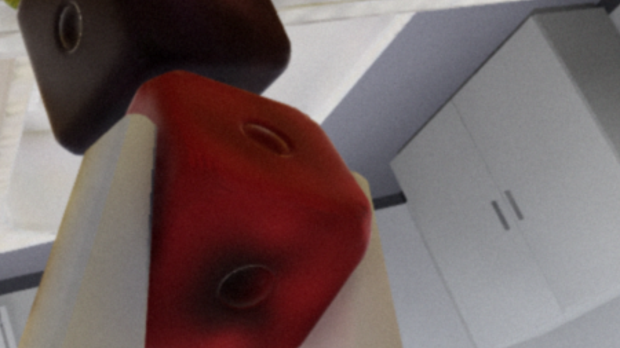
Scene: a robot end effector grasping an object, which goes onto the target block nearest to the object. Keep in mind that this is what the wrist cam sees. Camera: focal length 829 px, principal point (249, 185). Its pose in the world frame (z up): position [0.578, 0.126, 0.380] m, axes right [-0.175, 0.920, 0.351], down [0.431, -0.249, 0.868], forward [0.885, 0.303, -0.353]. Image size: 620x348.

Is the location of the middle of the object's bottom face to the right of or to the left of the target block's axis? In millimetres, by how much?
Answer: 0.6 mm left
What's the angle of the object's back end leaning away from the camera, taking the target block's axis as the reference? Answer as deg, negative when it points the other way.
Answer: -28
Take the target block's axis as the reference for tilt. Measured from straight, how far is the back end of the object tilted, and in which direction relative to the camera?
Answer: 28°, toward the camera
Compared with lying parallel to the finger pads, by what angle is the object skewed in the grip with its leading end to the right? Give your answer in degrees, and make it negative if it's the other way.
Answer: 0
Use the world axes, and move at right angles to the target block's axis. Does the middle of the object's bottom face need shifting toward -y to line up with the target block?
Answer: no
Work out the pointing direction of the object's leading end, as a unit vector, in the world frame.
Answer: [0.46, 0.12, -0.88]
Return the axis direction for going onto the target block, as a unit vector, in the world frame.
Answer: [0.00, 0.00, -1.00]
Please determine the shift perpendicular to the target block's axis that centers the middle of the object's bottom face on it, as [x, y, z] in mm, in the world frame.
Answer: [3.7, 1.7, 0.0]
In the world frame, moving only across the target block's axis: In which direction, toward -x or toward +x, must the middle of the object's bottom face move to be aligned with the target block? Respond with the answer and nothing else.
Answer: +x
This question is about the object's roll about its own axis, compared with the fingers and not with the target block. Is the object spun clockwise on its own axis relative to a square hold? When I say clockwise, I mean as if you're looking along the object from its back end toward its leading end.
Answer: yes
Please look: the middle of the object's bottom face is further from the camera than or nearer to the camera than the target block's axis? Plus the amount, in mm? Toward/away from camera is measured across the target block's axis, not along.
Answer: 4.0 mm nearer
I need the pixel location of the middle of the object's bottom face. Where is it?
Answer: (195, 160)
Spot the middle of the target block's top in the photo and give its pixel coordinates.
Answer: (180, 112)
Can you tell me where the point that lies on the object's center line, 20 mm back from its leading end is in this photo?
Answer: (225, 232)
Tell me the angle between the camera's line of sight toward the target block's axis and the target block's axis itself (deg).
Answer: 63
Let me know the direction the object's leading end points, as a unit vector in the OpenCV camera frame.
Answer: [-0.28, -0.59, 0.75]
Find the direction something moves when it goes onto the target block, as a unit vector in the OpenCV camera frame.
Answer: [-0.35, -0.87, 0.35]
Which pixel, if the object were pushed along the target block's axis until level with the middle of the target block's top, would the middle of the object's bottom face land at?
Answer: (174, 103)
